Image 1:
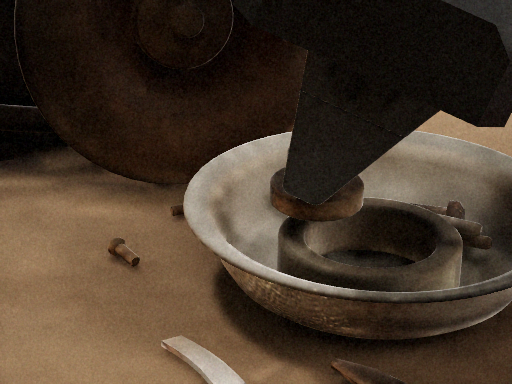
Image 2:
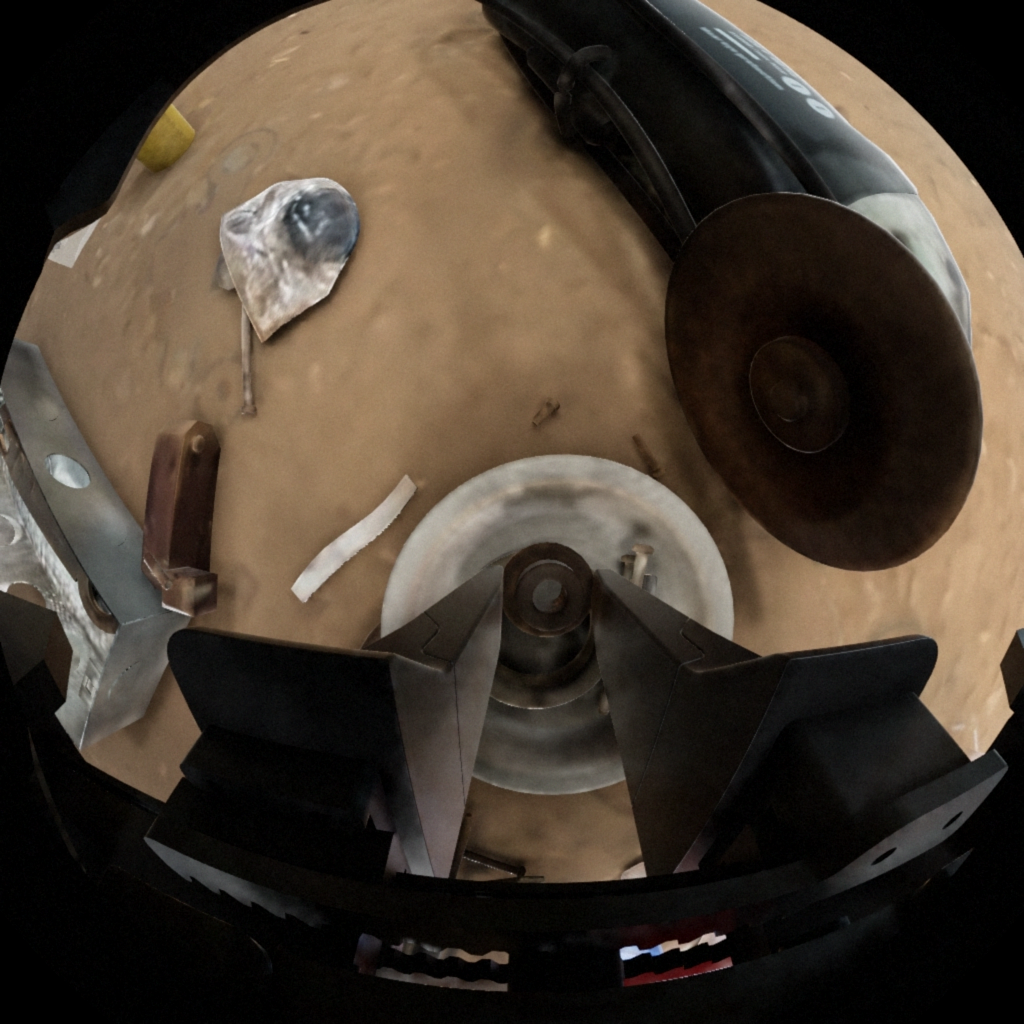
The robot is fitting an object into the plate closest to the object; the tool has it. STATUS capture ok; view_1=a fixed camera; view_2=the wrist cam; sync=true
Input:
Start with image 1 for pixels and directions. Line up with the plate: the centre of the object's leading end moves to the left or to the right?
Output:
Right

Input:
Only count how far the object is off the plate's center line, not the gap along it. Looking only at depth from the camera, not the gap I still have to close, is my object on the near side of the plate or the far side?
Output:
It's on the near side.

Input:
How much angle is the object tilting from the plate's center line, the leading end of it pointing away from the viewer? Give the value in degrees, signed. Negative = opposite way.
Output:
0
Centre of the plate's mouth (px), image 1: (379, 203)
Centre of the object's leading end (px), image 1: (316, 201)
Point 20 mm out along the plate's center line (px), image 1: (383, 135)
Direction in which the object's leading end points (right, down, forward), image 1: [-0.04, 0.90, 0.43]
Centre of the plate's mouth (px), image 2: (564, 643)
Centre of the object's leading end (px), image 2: (546, 587)
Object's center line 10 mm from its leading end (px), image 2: (548, 594)
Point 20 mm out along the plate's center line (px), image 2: (572, 667)
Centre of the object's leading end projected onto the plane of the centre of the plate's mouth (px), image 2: (545, 586)
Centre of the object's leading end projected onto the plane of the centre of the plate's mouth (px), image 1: (315, 205)
